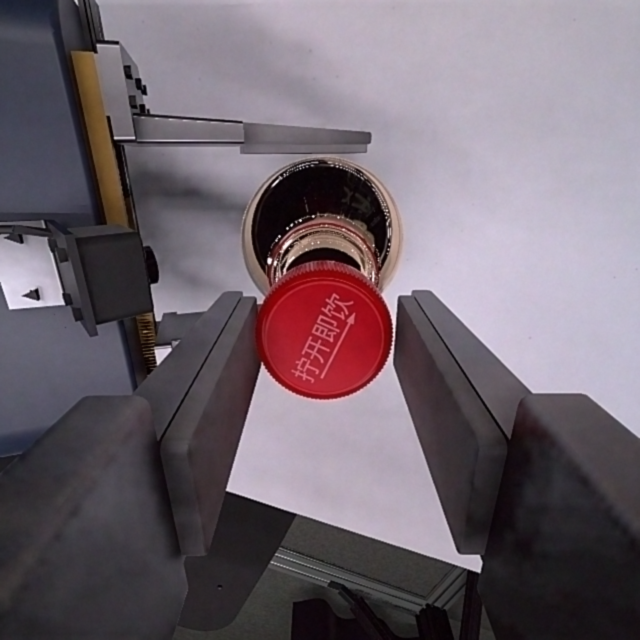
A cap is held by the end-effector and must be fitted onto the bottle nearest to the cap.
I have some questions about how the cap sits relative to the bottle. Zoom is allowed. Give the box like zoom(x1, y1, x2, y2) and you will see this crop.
zoom(210, 210, 470, 470)
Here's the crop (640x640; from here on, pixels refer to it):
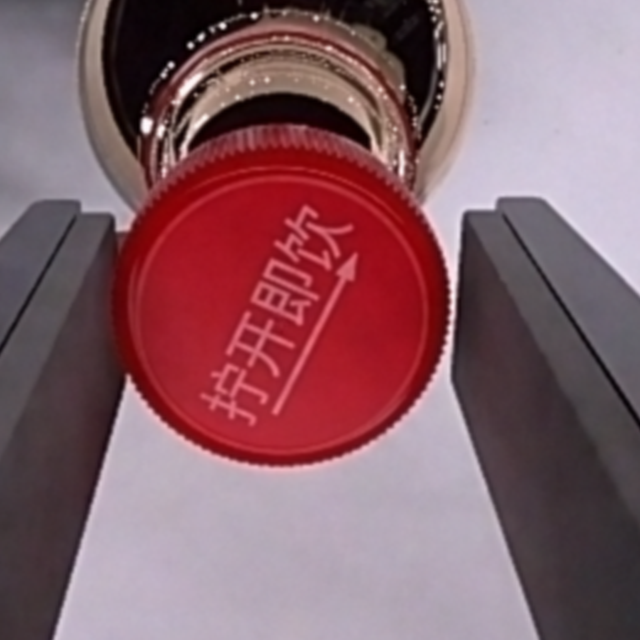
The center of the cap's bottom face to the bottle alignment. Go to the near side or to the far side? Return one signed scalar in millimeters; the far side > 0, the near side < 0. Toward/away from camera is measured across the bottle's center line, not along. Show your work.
Leading end at [279, 277], bottle at [281, 200]
Gap along the axis ≈ 5.6 mm
Pushed straight on, it lands at [279, 256]
Its miss has a component of 55.6 px to the far side
Scale that way ≈ 9.31 px/mm
Offset = 55.6 / 9.31 = 6.0 mm
Answer: -6.0
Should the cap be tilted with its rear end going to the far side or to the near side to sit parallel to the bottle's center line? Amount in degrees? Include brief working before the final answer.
If it were straight, the cap would be seen about 23° from end-on
It's seen about 17° from end-on
Its rear end leans 23 - 17 = 6° to the near side, so its leading end points to the far side
Answer: far side, 6°
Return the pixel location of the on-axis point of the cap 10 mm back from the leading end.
[281, 310]
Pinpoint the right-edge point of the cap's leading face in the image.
[433, 272]
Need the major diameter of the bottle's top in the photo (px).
251 px
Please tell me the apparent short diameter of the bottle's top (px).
237 px
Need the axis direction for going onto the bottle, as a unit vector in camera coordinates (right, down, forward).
[0.00, -0.38, 0.93]
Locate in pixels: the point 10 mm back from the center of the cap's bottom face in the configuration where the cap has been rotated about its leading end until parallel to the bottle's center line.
[281, 321]
